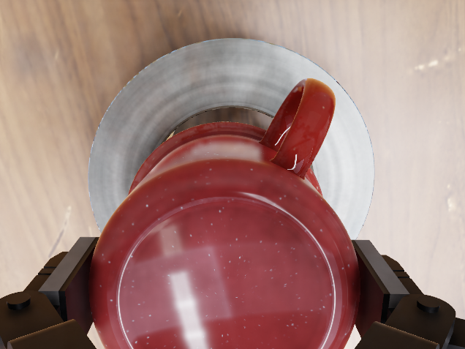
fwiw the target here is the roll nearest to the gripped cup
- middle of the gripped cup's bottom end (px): (225, 221)
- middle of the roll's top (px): (230, 189)
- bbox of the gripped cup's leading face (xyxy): [126, 122, 324, 313]
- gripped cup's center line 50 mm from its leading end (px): (225, 262)
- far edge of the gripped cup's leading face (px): (221, 313)
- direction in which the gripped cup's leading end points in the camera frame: [-0.01, -0.18, 0.98]
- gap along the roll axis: 16 mm
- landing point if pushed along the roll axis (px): (226, 209)
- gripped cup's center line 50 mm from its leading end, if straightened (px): (222, 273)
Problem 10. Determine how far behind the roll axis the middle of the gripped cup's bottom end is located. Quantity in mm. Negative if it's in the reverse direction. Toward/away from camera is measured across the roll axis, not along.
11
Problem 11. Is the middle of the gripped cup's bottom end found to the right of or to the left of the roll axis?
left
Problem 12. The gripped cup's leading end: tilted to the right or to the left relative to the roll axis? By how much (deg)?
left, 0.9°
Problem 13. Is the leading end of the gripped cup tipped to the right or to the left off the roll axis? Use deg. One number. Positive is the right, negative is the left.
-0.9
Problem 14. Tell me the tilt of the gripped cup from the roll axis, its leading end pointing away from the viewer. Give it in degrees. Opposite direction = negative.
4.4
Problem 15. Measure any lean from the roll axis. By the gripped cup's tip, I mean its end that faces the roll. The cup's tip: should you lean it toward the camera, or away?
toward
